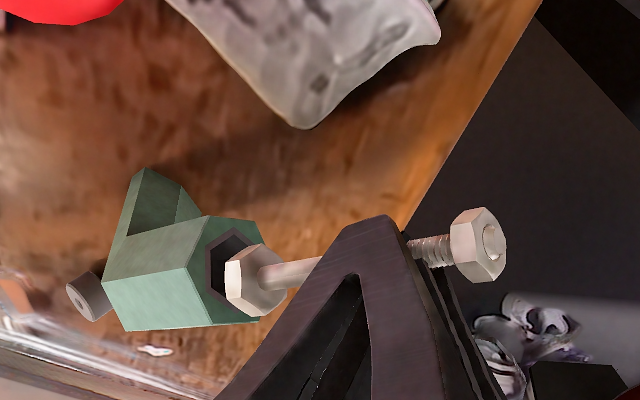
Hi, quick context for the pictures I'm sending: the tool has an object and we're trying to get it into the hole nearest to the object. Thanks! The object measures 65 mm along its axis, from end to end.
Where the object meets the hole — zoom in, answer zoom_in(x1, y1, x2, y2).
zoom_in(80, 20, 460, 400)
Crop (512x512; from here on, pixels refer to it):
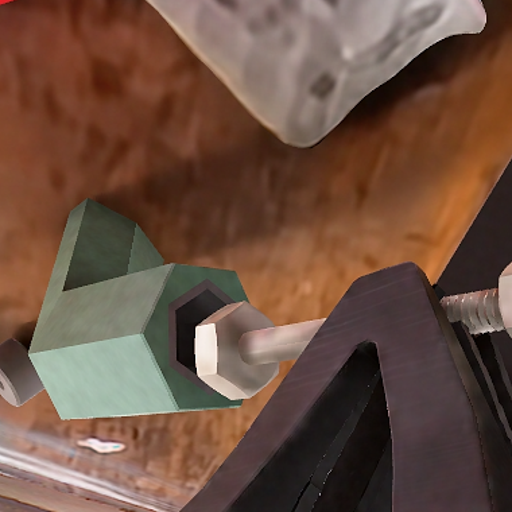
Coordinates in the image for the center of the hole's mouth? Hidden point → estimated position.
(208, 336)
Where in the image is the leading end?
(226, 352)
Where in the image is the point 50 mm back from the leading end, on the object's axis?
(462, 314)
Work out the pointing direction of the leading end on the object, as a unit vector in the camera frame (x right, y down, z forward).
[-0.74, 0.19, 0.65]
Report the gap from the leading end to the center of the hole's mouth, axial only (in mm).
8.9 mm
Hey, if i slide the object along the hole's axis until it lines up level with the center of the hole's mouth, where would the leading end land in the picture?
(194, 356)
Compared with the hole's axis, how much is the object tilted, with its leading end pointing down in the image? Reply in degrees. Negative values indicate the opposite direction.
+1
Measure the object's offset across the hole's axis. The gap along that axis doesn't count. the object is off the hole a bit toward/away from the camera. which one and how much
toward, 4.3 mm
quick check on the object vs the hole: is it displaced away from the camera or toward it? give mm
toward the camera, 4.3 mm
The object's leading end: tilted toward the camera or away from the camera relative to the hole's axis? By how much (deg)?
Away, 1°
